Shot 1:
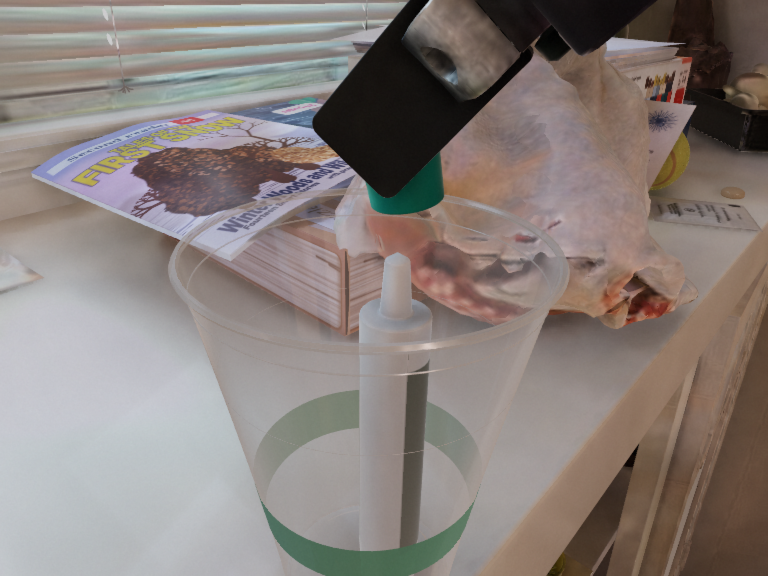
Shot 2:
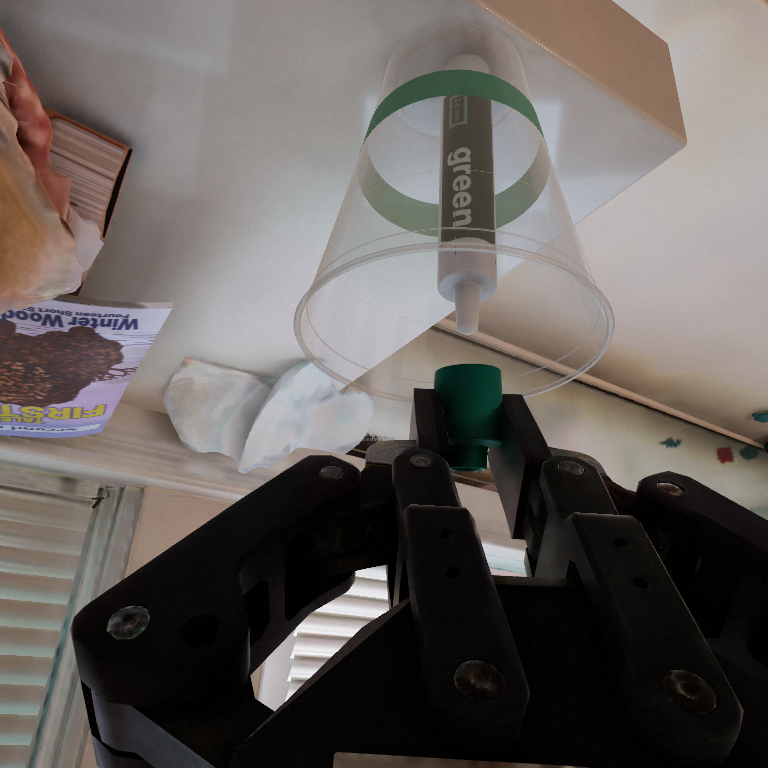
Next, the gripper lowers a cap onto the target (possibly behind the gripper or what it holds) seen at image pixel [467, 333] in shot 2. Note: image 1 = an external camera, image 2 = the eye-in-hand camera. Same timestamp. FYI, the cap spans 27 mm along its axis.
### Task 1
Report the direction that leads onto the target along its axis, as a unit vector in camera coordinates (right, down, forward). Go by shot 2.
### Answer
[0.06, -0.90, 0.43]
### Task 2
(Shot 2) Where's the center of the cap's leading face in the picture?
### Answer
(467, 370)
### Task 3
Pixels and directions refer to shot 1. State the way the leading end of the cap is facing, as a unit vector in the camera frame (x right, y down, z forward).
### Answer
[0.17, 0.89, 0.42]
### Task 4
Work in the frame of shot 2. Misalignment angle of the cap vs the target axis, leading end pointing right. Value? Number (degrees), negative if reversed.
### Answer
1
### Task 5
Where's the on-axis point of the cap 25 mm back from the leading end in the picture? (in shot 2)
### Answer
(466, 461)
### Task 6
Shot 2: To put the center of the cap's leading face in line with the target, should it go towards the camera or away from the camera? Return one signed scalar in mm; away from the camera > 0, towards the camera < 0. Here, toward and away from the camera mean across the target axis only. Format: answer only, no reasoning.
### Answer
2
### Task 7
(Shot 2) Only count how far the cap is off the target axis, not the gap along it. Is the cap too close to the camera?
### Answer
Yes.
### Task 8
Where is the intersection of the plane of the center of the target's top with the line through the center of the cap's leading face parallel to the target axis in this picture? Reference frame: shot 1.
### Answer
(405, 254)
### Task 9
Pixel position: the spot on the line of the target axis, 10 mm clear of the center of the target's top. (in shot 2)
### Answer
(467, 364)
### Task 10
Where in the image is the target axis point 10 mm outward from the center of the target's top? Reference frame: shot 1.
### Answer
(399, 213)
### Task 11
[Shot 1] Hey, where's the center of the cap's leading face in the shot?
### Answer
(407, 201)
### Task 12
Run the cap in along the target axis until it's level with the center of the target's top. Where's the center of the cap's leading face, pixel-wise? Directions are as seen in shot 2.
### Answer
(467, 330)
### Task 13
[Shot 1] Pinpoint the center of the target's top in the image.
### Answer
(397, 254)
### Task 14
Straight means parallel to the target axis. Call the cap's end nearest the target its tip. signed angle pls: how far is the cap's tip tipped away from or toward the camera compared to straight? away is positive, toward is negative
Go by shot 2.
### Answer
-11°
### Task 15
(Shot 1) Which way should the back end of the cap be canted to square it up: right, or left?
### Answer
It should be canted right.
